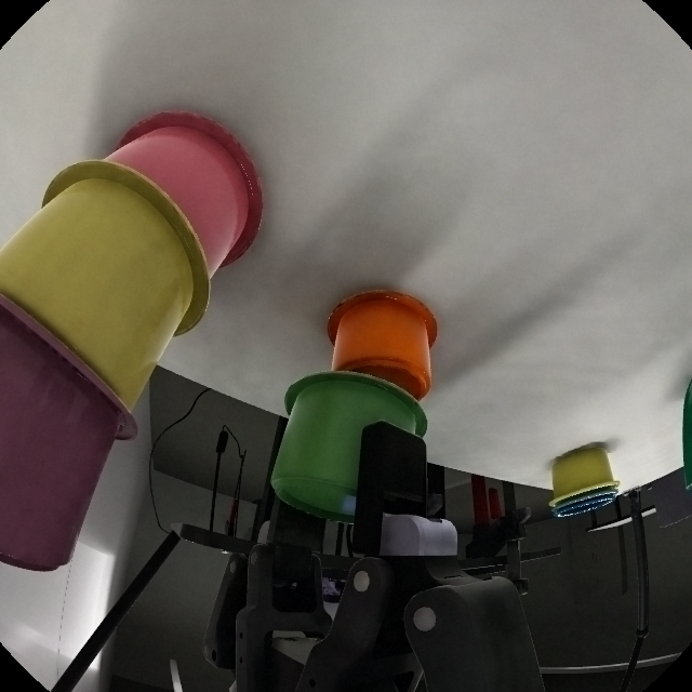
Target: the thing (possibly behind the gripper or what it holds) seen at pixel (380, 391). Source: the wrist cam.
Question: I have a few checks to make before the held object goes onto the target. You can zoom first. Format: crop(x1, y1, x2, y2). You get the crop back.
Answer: crop(230, 290, 470, 530)
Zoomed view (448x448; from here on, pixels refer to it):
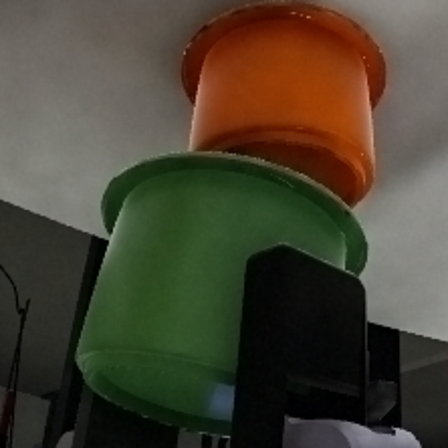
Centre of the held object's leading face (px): (233, 236)
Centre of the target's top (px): (280, 190)
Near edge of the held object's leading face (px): (235, 149)
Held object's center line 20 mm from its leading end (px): (211, 324)
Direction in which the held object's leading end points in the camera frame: [0.21, -0.70, 0.69]
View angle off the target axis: 58°
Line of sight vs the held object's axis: 59°
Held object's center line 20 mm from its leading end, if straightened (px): (224, 329)
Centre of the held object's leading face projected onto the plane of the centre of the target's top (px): (237, 186)
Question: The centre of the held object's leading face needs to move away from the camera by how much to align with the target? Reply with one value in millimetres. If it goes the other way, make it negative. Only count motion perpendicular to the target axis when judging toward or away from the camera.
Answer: +0.7
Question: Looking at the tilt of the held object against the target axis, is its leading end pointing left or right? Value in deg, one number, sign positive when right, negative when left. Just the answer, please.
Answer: +7
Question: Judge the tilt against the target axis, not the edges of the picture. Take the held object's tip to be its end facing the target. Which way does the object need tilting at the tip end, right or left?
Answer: Left
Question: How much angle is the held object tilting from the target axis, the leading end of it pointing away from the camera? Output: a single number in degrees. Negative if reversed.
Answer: +5
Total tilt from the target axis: 8°
